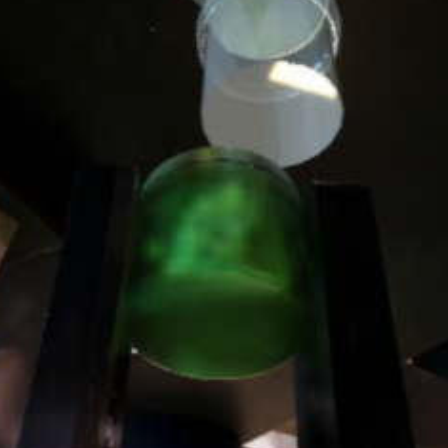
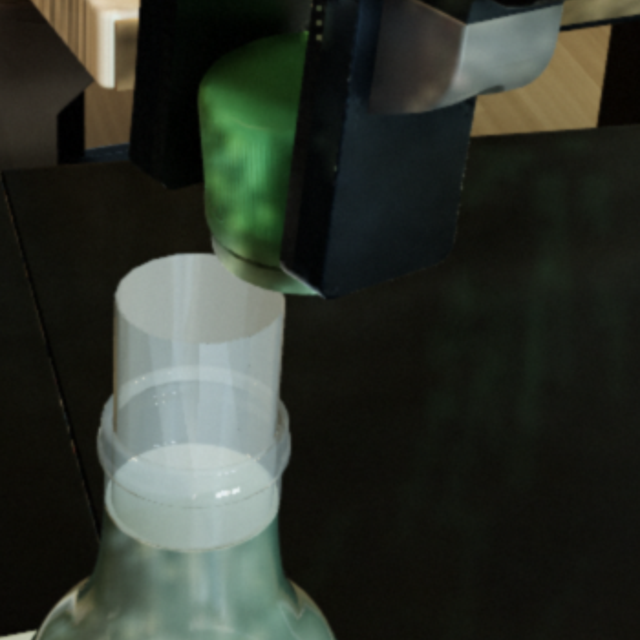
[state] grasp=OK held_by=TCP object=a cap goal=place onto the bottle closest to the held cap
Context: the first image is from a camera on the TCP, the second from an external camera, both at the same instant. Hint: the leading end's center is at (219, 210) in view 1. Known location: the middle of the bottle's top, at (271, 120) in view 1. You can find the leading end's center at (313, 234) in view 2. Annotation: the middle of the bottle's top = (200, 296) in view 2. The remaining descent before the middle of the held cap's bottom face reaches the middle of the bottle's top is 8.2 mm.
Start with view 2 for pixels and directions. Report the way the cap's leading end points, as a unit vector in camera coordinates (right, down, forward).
[-0.01, 0.82, 0.57]
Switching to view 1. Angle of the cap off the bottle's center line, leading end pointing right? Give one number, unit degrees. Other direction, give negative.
-1
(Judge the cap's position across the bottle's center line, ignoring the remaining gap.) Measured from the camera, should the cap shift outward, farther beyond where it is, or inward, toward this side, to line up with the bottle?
Inward
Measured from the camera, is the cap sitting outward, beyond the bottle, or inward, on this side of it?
Outward
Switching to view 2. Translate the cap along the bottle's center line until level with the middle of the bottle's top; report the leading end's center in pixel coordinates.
(309, 290)
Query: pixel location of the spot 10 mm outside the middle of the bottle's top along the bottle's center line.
(202, 227)
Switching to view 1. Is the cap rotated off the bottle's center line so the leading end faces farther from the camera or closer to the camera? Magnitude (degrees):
8° farther
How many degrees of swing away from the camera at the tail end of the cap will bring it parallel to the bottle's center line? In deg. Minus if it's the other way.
8
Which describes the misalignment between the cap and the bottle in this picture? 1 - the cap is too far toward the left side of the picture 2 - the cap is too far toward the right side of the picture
1
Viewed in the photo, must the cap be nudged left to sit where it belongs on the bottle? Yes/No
No
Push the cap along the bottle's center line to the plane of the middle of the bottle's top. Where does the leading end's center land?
(220, 173)
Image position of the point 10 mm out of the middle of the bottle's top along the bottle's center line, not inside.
(274, 168)
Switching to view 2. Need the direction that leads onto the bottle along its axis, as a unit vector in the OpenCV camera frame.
[-0.10, 0.87, 0.49]
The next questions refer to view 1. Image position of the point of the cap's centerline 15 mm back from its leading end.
(217, 284)
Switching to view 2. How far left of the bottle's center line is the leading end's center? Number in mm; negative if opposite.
-14
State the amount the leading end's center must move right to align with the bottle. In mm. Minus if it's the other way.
-14
